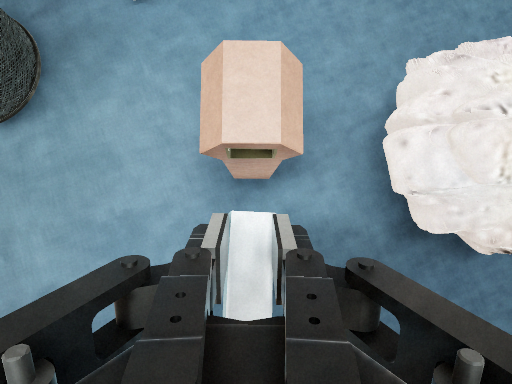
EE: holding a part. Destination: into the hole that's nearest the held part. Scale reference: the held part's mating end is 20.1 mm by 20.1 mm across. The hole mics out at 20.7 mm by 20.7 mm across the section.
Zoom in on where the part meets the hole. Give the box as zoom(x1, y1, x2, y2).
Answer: zoom(100, 90, 350, 340)
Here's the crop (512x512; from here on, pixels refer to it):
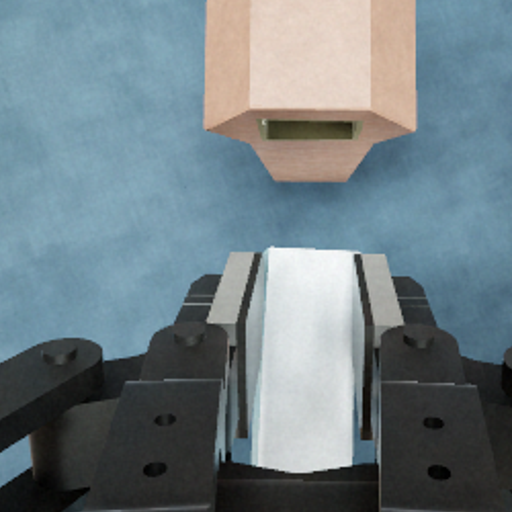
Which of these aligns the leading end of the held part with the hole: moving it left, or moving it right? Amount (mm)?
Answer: 0 mm
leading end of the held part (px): (307, 253)
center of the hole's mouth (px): (310, 131)
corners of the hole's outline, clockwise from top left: (261, 120), (358, 121), (352, 140), (267, 139)
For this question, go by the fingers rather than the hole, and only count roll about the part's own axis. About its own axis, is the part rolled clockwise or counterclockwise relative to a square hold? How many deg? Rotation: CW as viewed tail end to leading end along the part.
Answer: clockwise, 10.9°
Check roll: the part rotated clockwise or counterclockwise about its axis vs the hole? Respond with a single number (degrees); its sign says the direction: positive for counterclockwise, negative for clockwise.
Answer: -10.7
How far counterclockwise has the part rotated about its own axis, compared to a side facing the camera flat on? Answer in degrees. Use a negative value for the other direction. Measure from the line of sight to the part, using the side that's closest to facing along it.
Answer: -10.3
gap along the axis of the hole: 28 mm
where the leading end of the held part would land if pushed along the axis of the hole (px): (308, 130)
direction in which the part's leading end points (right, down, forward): [0.00, -0.95, 0.31]
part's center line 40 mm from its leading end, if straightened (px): (306, 437)
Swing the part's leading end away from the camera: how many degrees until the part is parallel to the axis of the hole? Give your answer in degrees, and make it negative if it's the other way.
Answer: -11.9
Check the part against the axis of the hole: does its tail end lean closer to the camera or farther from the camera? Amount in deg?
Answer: closer, 11.9°
